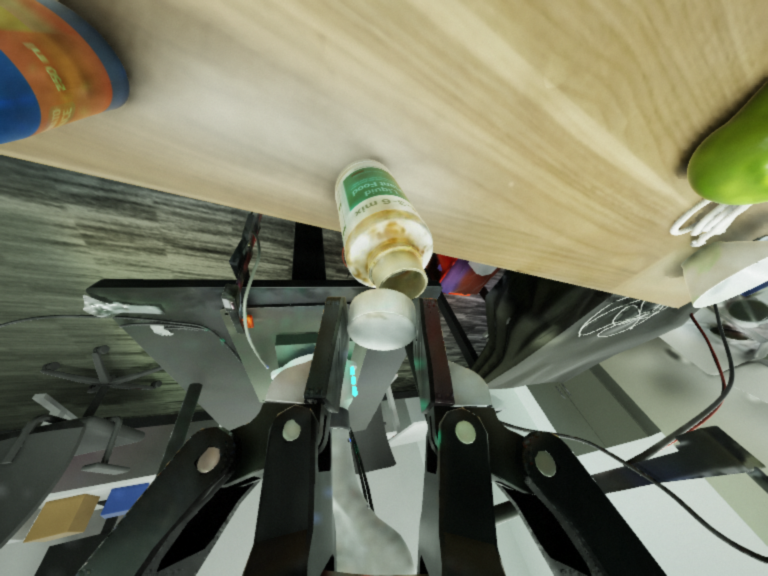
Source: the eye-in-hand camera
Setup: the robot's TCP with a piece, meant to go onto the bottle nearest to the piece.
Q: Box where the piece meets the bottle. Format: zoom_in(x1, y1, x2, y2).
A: zoom_in(320, 220, 460, 360)
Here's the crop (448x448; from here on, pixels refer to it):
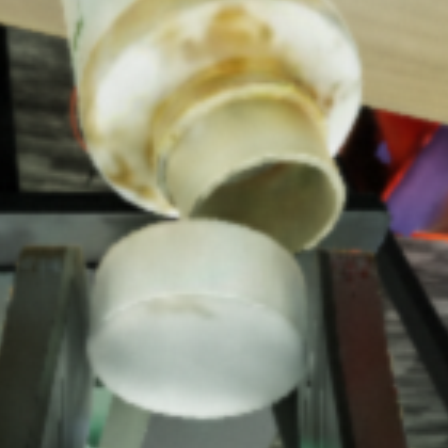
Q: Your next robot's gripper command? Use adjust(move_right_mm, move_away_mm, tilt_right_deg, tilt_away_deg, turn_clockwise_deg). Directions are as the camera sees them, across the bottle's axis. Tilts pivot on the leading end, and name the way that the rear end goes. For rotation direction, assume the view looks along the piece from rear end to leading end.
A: adjust(11.2, -4.2, 14, 5, 0)
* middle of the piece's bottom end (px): (200, 289)
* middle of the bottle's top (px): (266, 217)
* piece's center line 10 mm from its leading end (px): (197, 355)
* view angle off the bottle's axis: 50°
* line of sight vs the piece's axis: 51°
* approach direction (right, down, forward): [-0.23, -0.71, 0.67]
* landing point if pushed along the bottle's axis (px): (192, 264)
